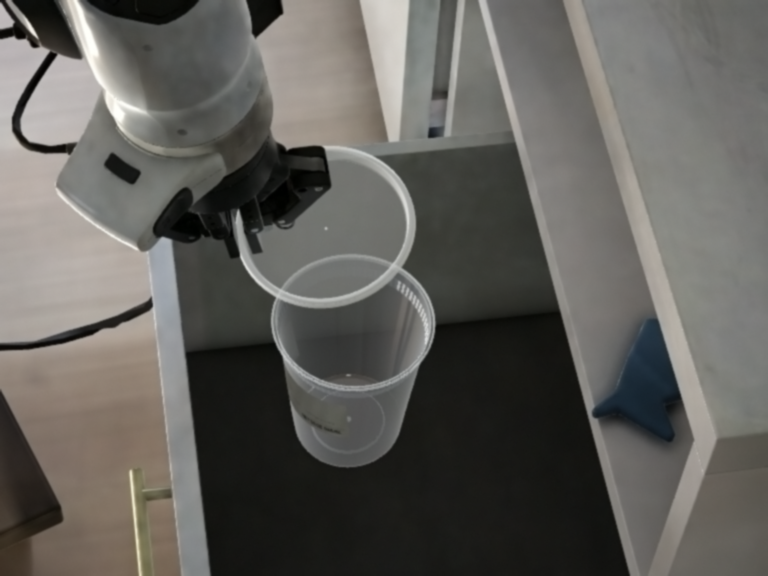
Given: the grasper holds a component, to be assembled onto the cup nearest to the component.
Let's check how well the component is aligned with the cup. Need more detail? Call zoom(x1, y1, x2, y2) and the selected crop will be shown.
zoom(100, 130, 520, 550)
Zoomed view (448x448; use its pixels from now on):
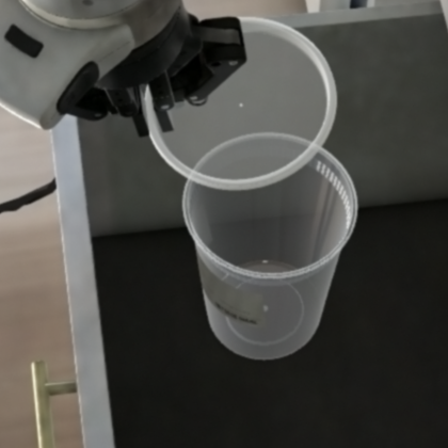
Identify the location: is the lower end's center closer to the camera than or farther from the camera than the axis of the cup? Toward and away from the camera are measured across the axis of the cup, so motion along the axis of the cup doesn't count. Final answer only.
Closer
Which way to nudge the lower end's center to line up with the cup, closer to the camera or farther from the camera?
Farther
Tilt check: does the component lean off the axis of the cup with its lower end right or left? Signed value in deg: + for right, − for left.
+6.5
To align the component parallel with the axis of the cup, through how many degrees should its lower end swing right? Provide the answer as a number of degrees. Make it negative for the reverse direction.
-6.5
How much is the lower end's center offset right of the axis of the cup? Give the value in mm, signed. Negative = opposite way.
-20.8
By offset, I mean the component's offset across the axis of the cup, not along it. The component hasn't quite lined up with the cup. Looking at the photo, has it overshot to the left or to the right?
It has overshot to the left.
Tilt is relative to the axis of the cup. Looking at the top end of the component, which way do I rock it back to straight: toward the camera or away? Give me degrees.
Away from the camera, 10.9°
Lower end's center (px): x=241, y=105
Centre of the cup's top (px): x=270, y=202
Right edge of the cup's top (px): x=358, y=205
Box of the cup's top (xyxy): [182, 132, 357, 277]
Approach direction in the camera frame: [-0.04, 0.58, 0.81]
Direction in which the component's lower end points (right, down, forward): [0.08, 0.42, 0.91]
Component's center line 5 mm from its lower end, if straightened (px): x=241, y=100
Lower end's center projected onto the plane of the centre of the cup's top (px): x=238, y=207
